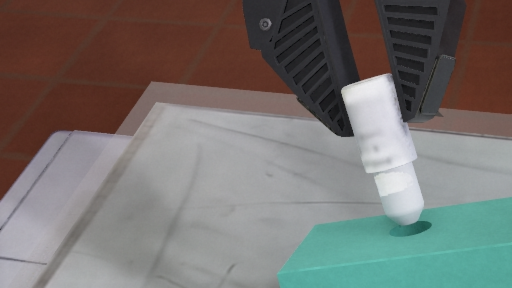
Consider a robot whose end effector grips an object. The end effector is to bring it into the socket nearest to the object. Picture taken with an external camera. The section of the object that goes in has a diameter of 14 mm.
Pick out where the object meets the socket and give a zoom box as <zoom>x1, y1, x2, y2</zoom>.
<zoom>290, 100, 460, 270</zoom>
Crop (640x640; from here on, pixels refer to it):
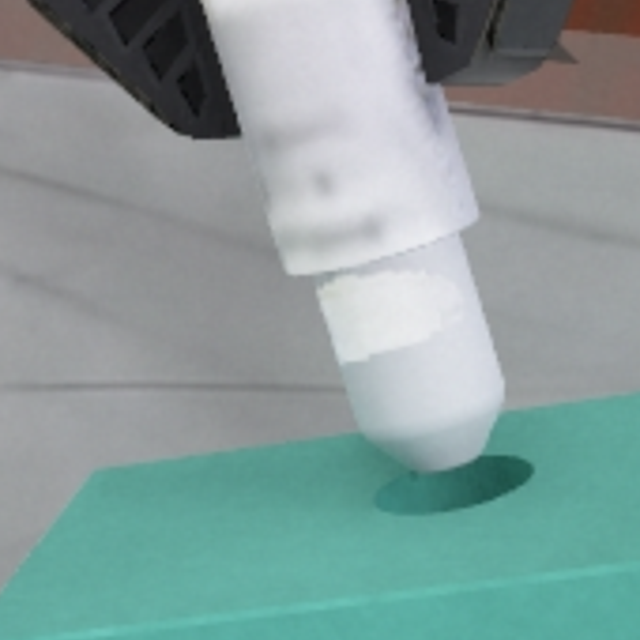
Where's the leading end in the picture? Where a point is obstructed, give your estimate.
(448, 463)
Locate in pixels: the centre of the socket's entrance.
(453, 484)
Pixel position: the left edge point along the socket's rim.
(372, 502)
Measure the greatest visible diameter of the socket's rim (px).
164
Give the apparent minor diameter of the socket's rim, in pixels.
50
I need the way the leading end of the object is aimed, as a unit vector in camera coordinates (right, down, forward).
[0.30, 0.95, 0.08]
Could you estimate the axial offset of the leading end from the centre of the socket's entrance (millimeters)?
1.9
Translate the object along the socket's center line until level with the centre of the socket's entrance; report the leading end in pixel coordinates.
(453, 483)
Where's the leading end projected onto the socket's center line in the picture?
(448, 465)
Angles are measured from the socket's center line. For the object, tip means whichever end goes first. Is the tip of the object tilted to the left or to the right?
The tip is tilted to the right.
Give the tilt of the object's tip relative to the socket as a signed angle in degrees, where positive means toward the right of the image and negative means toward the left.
+4°
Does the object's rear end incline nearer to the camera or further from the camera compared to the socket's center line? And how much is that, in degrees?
7° further
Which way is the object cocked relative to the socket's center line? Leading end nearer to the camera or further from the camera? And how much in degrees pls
7° nearer
